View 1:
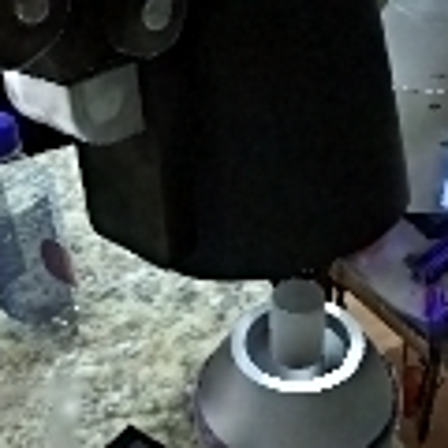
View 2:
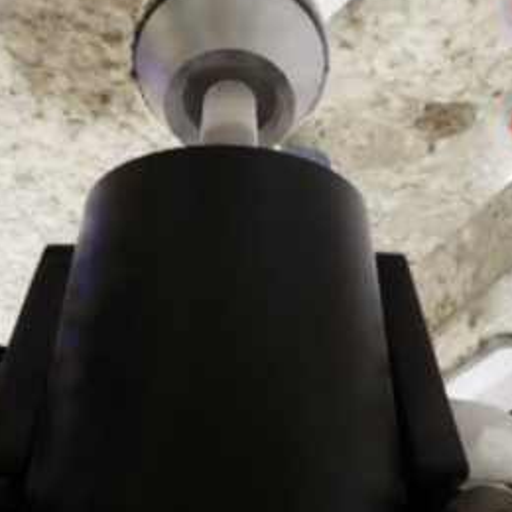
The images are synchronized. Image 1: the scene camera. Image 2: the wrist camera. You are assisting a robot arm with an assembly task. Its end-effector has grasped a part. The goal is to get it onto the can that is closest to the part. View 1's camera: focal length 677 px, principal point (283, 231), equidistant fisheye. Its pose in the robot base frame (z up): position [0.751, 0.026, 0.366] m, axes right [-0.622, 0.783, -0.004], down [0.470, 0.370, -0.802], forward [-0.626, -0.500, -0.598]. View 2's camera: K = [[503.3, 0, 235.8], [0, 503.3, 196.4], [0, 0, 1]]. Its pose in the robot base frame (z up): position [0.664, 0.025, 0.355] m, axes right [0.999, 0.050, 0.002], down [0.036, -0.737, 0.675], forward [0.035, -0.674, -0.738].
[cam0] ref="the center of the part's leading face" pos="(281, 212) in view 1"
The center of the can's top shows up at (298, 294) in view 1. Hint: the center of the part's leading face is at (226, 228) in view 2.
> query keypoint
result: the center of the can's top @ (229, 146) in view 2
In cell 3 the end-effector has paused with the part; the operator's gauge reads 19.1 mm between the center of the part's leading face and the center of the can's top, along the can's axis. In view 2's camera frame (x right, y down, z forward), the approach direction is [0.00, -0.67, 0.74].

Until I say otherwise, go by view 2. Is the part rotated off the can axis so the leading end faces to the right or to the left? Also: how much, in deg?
right, 1 degree

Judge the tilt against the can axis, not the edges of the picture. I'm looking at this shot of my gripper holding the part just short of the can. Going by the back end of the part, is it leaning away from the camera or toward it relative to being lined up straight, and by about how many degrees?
Away from the camera, 16°

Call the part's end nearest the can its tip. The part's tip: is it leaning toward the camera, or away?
toward

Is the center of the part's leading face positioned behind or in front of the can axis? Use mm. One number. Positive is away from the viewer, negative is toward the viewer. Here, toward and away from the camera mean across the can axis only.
+4.5

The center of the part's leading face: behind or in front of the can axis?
behind
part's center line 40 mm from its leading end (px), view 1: (233, 13)
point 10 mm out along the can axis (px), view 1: (298, 257)
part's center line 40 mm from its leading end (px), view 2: (218, 473)
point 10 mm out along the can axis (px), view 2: (228, 177)
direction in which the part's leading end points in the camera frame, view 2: [0.02, -0.85, 0.53]
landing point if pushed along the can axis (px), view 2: (227, 163)
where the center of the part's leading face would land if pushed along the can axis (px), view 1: (281, 285)

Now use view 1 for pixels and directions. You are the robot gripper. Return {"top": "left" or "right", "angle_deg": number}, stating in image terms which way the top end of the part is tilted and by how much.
{"top": "left", "angle_deg": 12}

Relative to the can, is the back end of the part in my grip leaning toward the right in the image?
No

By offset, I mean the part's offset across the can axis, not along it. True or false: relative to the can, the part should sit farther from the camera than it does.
False

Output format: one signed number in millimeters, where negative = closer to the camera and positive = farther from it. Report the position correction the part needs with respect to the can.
-2.8
